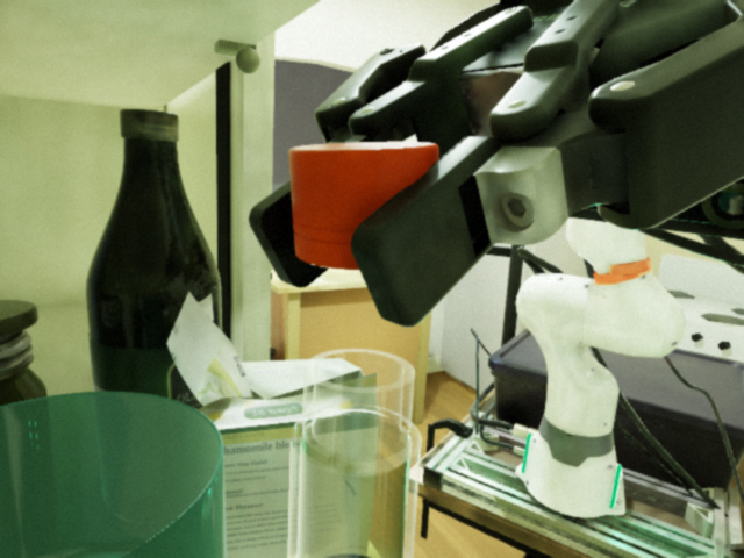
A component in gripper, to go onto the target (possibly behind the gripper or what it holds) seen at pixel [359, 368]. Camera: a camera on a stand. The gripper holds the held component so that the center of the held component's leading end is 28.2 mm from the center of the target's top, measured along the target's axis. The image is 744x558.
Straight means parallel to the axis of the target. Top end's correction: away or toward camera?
away

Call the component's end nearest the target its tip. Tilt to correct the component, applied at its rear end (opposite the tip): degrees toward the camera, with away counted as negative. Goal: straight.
-5°

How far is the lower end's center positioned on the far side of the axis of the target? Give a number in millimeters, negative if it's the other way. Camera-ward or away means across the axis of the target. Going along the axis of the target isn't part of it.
0

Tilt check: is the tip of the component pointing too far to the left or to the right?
right

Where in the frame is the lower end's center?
(367, 249)

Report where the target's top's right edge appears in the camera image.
(415, 371)

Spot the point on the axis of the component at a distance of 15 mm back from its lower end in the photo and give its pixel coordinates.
(365, 181)

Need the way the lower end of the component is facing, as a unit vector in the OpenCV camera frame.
[0.03, 0.95, 0.31]

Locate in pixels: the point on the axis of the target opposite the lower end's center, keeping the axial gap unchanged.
(365, 249)

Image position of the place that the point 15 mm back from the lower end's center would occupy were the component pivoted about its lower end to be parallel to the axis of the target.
(370, 181)

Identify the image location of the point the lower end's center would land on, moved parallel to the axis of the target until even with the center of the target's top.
(361, 368)

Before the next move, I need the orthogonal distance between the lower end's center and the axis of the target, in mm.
0
